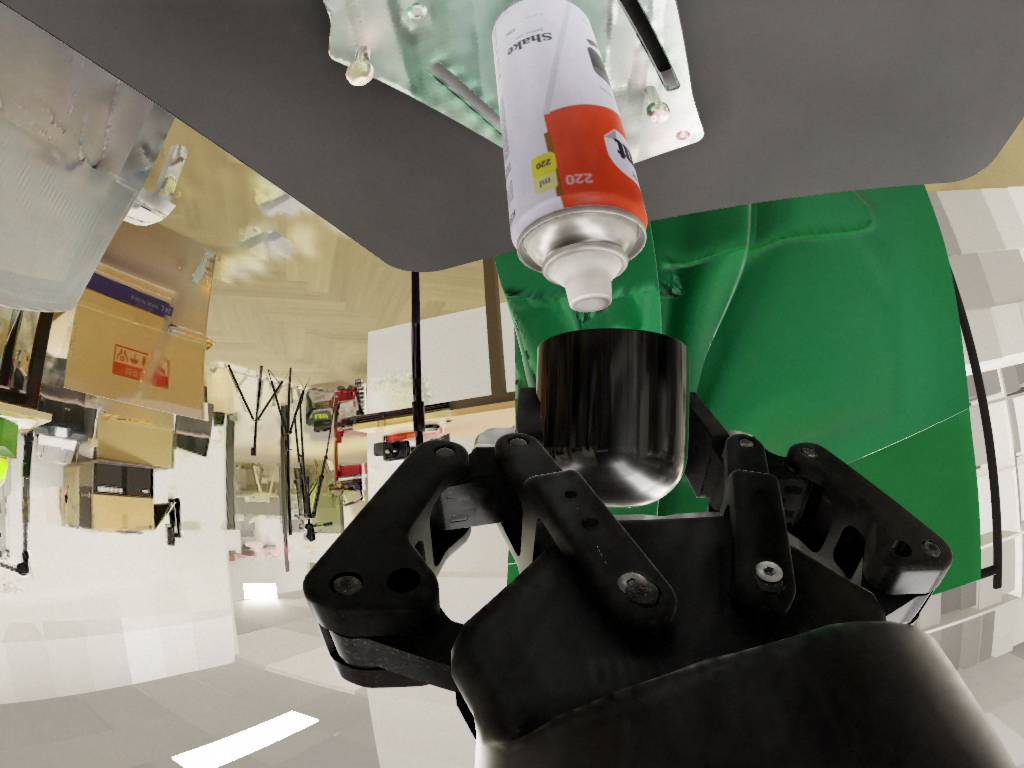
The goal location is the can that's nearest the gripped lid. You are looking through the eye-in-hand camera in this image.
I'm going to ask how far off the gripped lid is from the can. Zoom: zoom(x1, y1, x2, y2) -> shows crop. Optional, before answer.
zoom(530, 270, 810, 550)
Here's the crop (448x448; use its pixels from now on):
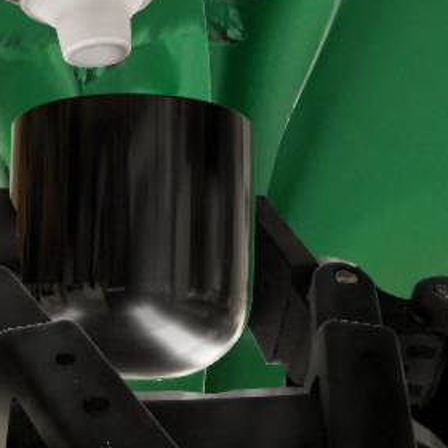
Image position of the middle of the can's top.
[97, 55]
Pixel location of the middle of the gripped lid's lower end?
[133, 131]
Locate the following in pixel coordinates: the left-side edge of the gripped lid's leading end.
[13, 131]
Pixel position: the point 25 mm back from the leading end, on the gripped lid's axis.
[130, 245]
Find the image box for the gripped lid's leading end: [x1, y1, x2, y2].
[12, 92, 254, 161]
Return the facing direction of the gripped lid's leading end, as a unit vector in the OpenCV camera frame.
[0.07, -0.98, 0.20]
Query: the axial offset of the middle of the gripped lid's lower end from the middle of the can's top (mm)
18.2
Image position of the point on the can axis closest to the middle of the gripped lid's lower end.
[108, 133]
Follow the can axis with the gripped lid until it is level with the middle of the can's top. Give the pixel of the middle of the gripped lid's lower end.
[122, 55]
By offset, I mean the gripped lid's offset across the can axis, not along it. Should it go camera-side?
Yes.
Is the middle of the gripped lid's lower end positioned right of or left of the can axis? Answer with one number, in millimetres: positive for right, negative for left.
+5.5
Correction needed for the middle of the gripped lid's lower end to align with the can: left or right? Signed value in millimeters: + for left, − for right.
+5.5
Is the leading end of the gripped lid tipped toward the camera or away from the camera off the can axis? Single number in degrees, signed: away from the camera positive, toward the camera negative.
0
